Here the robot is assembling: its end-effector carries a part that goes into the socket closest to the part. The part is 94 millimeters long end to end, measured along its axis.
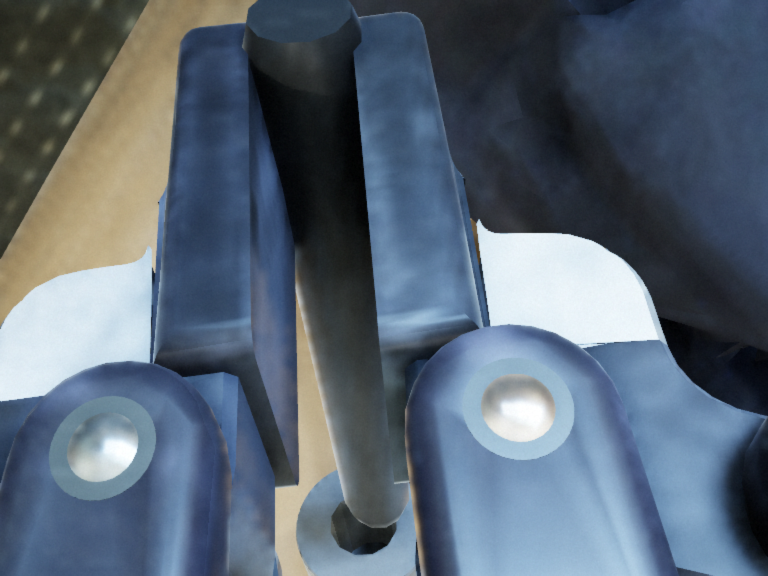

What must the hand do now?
Shift the part 3 mm left and 1 mm to the far side. Then guide it straight in.
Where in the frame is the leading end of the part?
(378, 503)
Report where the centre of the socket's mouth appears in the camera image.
(363, 523)
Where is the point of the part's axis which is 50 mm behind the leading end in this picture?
(350, 327)
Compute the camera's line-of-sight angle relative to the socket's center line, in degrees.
26°
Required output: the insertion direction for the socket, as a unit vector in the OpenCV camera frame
[0.08, 0.65, 0.76]
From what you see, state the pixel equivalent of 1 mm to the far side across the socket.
5.2
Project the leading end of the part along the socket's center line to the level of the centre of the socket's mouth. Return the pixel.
(382, 523)
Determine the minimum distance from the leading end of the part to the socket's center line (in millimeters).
3 mm
